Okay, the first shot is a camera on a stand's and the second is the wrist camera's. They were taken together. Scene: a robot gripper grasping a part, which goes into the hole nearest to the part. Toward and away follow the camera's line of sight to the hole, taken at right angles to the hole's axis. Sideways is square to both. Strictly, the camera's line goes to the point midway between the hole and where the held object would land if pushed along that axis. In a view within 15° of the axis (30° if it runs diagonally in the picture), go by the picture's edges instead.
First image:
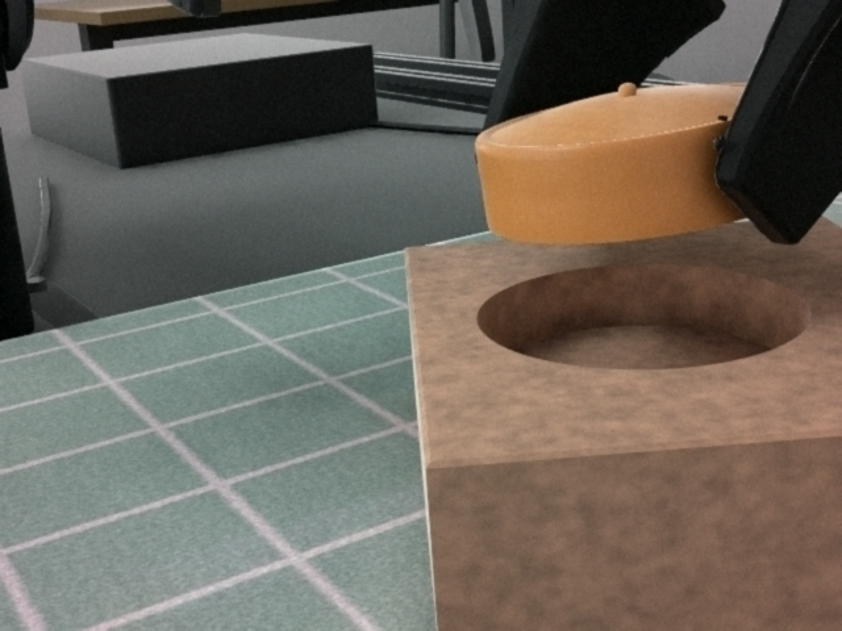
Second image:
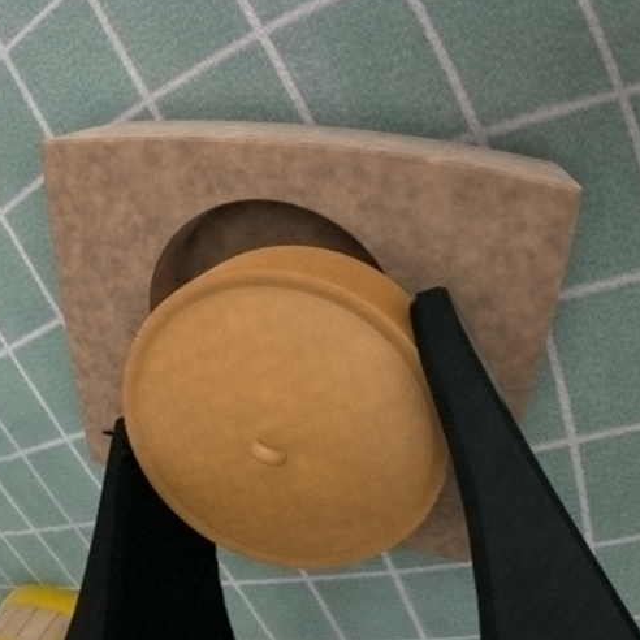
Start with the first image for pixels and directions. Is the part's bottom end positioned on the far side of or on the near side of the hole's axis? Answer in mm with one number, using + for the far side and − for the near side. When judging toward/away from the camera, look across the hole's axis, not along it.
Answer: 14
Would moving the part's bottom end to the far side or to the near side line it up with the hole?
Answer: Near side
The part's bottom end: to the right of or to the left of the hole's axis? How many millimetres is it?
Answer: 0 mm
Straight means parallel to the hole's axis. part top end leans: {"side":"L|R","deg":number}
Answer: {"side":"L","deg":6}
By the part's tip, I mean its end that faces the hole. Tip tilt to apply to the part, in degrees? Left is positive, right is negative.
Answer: +6°
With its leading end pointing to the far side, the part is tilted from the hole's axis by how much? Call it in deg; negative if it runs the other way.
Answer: -1
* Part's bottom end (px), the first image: (640, 202)
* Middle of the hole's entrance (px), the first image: (639, 310)
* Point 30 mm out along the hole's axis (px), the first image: (637, 156)
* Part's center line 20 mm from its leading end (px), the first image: (628, 102)
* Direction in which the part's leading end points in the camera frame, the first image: [0.17, 0.95, 0.28]
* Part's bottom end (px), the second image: (299, 396)
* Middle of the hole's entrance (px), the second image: (267, 332)
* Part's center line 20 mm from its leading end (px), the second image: (270, 447)
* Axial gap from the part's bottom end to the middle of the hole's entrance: 18 mm
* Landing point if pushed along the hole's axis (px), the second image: (322, 356)
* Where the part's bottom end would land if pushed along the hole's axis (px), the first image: (641, 288)
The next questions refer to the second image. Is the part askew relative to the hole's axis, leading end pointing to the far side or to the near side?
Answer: Far side
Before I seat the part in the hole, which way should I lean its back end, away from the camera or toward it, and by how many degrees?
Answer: Away from the camera, by 6 degrees.
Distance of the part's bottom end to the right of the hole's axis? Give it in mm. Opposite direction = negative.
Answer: 13
